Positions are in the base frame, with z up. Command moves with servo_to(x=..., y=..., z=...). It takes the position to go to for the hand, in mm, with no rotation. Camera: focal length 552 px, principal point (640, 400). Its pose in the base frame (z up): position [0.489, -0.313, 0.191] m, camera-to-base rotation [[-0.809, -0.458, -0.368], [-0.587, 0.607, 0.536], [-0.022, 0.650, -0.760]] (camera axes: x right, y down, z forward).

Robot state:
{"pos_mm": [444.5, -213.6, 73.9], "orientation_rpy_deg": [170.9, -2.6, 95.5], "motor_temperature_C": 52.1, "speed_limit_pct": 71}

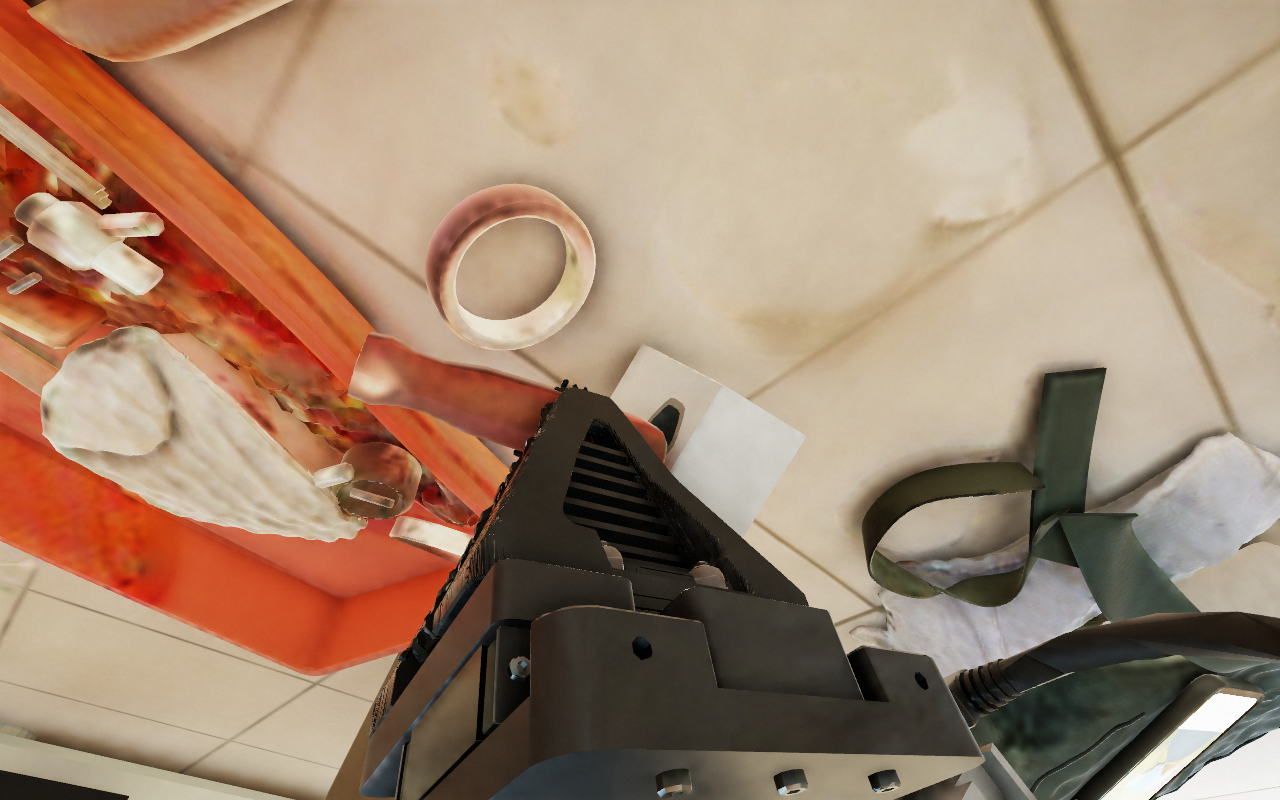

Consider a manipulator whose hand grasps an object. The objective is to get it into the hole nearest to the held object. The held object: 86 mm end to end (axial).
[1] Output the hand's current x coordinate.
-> 444.5
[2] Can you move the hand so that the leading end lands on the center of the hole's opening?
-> servo_to(x=443.2, y=-211.7, z=61.6)
